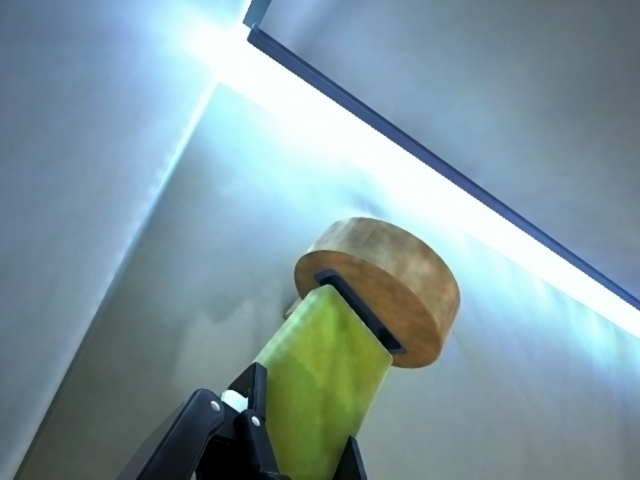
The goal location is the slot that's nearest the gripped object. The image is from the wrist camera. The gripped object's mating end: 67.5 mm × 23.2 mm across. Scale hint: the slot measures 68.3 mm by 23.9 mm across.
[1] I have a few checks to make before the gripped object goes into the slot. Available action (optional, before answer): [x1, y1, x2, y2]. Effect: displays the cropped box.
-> [220, 230, 470, 480]
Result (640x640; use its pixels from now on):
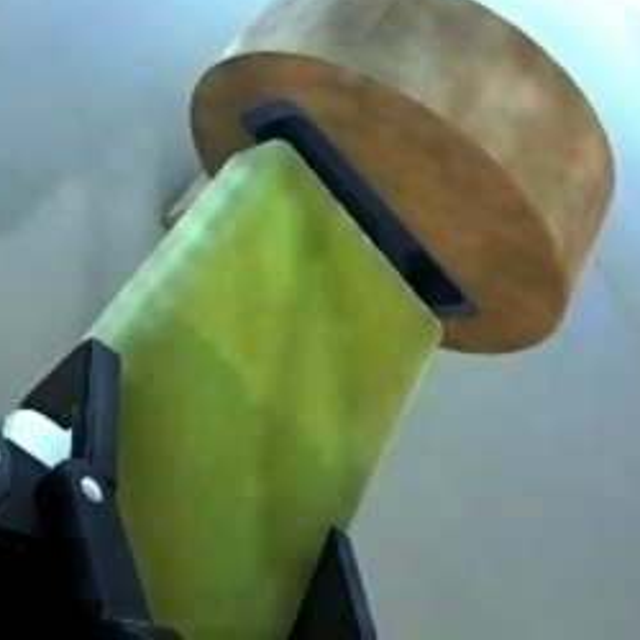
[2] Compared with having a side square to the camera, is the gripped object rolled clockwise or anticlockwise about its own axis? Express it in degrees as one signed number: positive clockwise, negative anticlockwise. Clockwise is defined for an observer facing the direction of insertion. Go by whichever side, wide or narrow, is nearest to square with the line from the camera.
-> 27
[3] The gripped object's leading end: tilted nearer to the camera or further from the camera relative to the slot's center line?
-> further
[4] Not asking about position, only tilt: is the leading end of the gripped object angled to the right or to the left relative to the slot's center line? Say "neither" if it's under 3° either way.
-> neither
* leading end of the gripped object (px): [341, 237]
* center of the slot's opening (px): [357, 215]
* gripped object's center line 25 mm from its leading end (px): [293, 313]
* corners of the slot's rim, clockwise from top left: [247, 129], [299, 111], [471, 304], [408, 306]
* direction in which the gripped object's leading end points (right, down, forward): [0.52, -0.55, 0.65]
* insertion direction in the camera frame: [0.55, -0.61, 0.57]
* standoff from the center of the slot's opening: 8.0 mm
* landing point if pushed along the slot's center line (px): [356, 214]
